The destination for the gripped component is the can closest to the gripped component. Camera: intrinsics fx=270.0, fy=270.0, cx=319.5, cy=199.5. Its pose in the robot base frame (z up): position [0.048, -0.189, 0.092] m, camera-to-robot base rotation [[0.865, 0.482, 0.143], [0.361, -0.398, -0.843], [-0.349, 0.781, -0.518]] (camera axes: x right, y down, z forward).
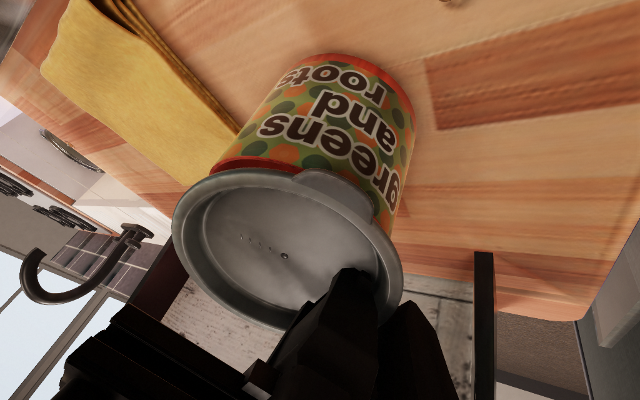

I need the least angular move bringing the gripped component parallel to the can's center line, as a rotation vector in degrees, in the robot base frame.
[21, 2, 0]
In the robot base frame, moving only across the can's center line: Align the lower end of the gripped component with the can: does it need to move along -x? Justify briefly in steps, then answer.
Move right ≈ -2.7 mm, along [0.99, 0.13, 0.00]
Move to the far side ≈ 5.3 mm, along [0.13, -0.99, 0.00]
x: -2.7 × 0.99 + 5.3 × 0.13 = -2.0 mm
=> Yes
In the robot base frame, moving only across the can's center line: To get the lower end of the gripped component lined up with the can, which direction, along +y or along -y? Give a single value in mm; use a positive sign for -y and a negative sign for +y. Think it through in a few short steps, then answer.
Move right ≈ -2.7 mm, along [0.99, 0.13, 0.00]
Move to the far side ≈ 5.3 mm, along [0.13, -0.99, 0.00]
y: -2.7 × 0.13 + 5.3 × -0.99 = -5.6 mm
=> 5.6
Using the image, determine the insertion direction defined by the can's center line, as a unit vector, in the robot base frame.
[0.00, 0.00, -1.00]
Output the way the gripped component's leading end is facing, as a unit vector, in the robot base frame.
[0.04, -0.36, -0.93]
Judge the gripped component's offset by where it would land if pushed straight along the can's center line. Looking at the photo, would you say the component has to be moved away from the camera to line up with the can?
Yes
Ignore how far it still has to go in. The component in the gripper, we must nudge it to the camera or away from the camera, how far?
Away from the camera, 5.3 mm.
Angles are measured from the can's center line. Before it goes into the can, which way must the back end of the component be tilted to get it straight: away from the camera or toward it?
The back end must be tilted 21° away from the camera.
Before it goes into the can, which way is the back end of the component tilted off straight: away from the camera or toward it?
The back end is tilted 21° toward the camera.
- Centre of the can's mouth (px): x=294, y=224
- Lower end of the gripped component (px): x=287, y=257
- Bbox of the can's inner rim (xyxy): [212, 159, 384, 268]
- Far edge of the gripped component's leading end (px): x=266, y=302
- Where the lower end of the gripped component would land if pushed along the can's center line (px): x=304, y=222
